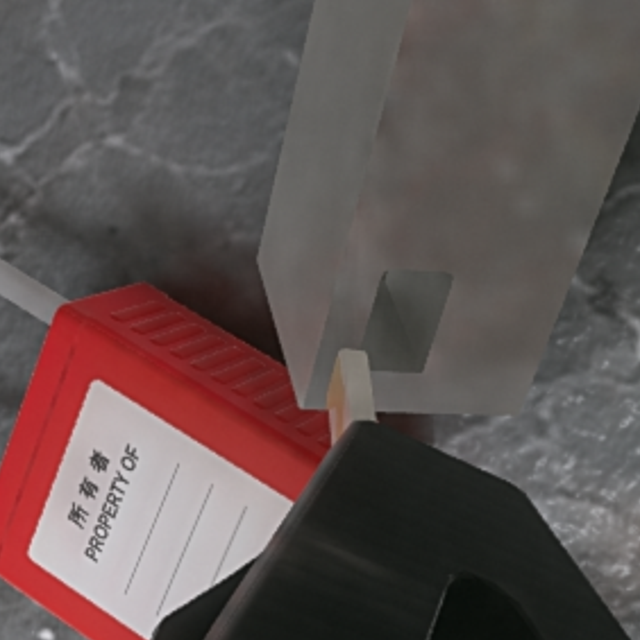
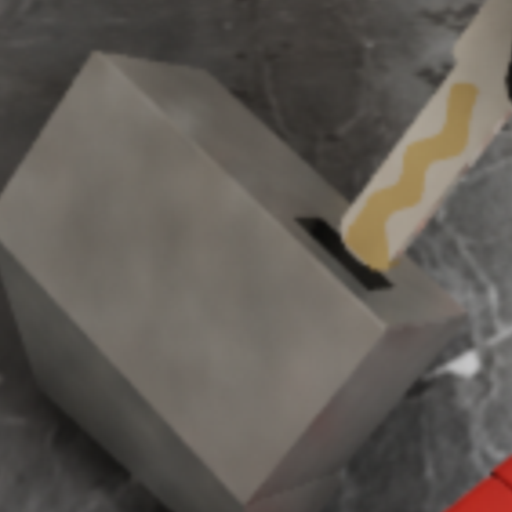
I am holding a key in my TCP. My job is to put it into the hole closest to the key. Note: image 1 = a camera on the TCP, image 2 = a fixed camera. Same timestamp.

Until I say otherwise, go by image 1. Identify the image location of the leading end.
(345, 368)

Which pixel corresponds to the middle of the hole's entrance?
(403, 322)

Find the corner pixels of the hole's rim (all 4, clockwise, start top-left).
(383, 268), (455, 272), (422, 373), (353, 370)

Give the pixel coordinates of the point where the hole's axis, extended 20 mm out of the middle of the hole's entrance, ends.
(463, 468)

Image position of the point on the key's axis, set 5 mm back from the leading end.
(349, 404)

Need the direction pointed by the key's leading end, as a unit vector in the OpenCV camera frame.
[-0.04, -0.63, 0.78]

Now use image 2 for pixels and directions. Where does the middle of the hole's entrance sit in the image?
(343, 252)

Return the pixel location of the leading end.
(360, 256)

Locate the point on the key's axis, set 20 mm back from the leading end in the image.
(474, 106)

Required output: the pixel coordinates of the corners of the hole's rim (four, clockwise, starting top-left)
(291, 216), (320, 216), (396, 287), (368, 290)

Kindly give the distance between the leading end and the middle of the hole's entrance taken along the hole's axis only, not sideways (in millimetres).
2.8 mm

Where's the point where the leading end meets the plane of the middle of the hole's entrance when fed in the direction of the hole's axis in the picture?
(344, 276)

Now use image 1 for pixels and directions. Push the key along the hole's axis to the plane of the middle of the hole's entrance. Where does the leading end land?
(339, 350)

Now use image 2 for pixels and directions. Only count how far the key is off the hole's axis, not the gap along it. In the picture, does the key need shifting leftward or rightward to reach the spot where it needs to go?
It needs shifting leftward.

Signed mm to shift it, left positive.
1.6 mm

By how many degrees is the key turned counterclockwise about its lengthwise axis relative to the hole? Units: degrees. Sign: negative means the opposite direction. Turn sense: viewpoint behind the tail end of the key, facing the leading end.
+1

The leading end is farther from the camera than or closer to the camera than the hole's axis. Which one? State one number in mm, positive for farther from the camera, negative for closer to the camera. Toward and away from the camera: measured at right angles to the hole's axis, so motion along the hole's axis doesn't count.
-6.4

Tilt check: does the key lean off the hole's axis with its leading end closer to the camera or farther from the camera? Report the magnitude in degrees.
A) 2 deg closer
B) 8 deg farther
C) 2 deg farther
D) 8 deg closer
B

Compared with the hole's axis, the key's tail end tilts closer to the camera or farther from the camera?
closer
